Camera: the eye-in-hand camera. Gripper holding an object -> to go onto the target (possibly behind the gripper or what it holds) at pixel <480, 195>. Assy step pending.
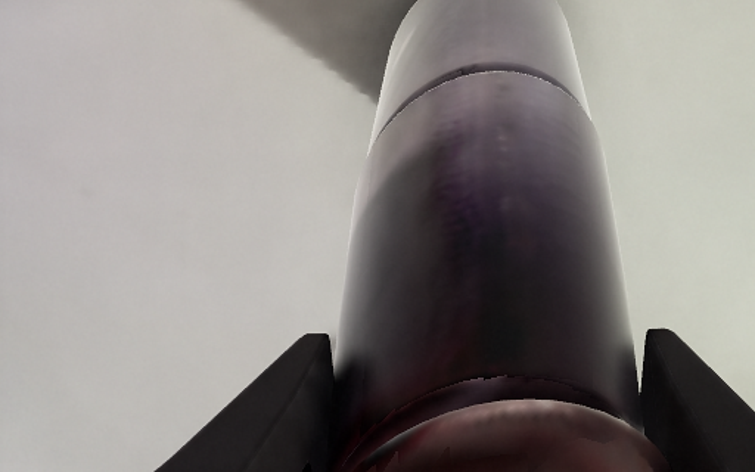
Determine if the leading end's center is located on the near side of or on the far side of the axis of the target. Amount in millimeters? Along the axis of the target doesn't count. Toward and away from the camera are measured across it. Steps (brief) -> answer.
Leading end at (480, 204), target at (480, 195)
Gap along the axis ≈ 5.4 mm
Pushed straight on, it lands at (480, 186)
Its miss has a component of 9.2 px to the near side
Scale that way ≈ 5.0 px/mm
Offset = 9.2 / 5.0 = 1.8 mm
=> near side, 1.8 mm
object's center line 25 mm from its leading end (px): (481, 307)
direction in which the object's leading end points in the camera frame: [-0.09, -0.49, 0.87]
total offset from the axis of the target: 1.8 mm
